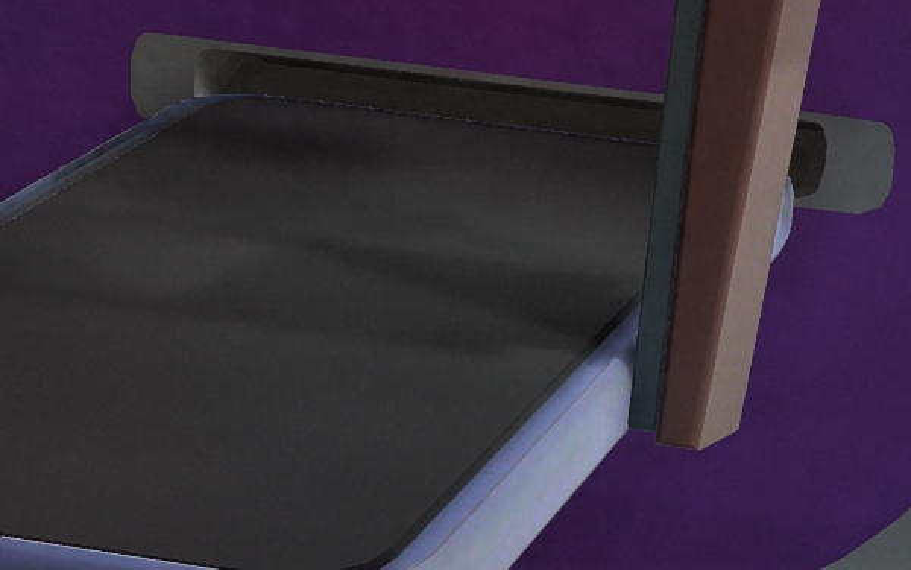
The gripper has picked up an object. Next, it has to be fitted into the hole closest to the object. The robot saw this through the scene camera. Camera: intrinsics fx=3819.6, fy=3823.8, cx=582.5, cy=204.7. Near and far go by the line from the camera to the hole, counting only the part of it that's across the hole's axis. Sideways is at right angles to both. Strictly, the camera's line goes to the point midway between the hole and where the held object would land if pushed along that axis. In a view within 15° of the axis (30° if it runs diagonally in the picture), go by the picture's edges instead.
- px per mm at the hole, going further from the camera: 7.6
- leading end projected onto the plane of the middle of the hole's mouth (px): (505, 140)
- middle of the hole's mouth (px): (506, 123)
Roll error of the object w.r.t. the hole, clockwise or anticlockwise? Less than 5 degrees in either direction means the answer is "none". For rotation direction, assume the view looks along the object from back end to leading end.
none
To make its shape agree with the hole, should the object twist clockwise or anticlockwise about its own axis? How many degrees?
clockwise, 1 degree
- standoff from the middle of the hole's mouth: 5.4 mm
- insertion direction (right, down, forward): [0.18, -0.35, 0.92]
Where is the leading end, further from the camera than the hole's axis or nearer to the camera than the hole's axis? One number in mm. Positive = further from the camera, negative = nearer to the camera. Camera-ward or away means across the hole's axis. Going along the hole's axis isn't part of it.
+2.0
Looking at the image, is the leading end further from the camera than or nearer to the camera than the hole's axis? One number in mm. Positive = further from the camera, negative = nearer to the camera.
+2.0
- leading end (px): (497, 154)
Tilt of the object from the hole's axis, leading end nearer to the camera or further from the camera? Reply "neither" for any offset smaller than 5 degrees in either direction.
neither
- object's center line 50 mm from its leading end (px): (370, 254)
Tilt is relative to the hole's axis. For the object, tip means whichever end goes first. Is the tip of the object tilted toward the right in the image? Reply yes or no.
yes
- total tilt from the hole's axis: 8 degrees
